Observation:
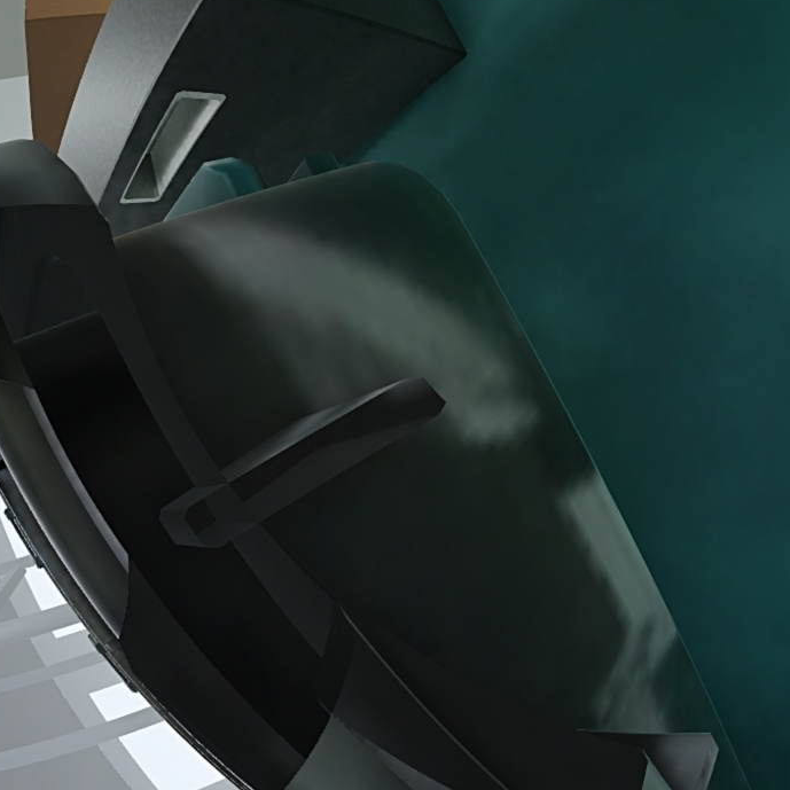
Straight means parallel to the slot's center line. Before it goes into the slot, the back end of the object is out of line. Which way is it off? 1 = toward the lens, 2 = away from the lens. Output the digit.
2
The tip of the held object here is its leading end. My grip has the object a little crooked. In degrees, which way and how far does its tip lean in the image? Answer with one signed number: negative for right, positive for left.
10°
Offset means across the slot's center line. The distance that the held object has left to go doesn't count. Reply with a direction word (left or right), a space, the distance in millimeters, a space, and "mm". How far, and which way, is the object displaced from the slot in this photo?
right 2.3 mm
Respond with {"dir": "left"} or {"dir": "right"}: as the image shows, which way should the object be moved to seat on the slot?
{"dir": "left"}
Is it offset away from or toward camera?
Toward
